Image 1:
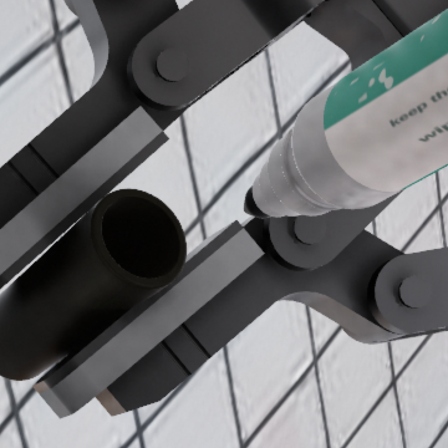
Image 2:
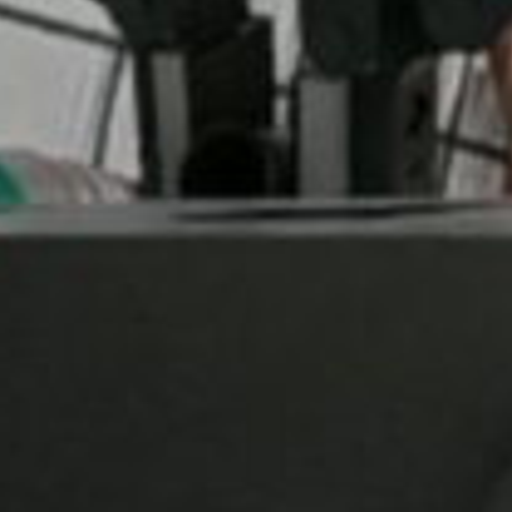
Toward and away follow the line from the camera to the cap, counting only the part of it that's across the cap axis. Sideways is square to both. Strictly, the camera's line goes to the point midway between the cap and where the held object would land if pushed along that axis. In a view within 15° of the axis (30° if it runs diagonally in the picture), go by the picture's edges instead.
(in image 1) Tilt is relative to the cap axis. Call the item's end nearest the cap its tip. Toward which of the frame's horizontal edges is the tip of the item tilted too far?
Toward the top edge
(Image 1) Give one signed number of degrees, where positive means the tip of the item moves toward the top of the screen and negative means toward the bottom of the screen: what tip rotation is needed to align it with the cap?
-3
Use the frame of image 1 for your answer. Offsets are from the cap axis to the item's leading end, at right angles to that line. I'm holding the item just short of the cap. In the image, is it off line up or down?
down
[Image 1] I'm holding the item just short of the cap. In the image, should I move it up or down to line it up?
up
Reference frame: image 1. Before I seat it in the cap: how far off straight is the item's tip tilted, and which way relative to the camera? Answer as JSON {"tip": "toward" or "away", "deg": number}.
{"tip": "away", "deg": 10}
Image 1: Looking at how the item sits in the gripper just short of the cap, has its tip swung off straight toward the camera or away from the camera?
Its tip has swung 10° away from the camera.
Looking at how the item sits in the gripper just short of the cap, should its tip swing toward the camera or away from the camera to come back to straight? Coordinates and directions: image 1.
Its tip should swing 10° toward the camera.
